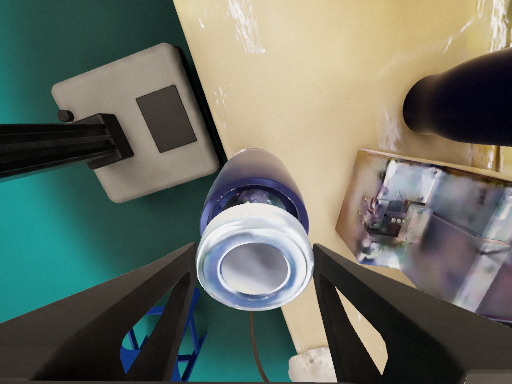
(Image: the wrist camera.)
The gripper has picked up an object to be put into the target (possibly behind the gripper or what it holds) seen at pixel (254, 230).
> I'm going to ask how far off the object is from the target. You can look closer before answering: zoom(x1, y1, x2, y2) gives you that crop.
zoom(140, 100, 340, 300)
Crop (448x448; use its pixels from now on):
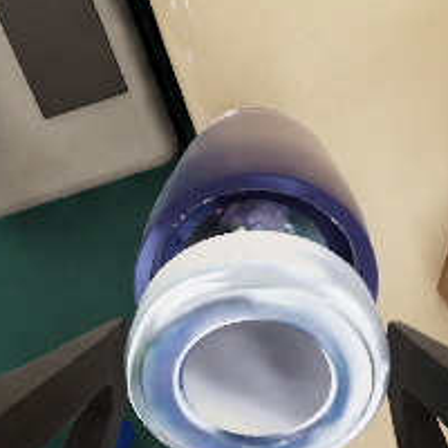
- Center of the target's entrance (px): (256, 291)
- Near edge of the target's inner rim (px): (256, 189)
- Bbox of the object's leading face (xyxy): [135, 231, 378, 428]
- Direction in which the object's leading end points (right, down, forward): [0.00, -0.40, 0.92]
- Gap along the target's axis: 24.0 mm
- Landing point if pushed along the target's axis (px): (257, 293)
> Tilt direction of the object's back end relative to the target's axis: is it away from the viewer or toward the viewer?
Away
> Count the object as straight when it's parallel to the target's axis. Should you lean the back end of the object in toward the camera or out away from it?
toward
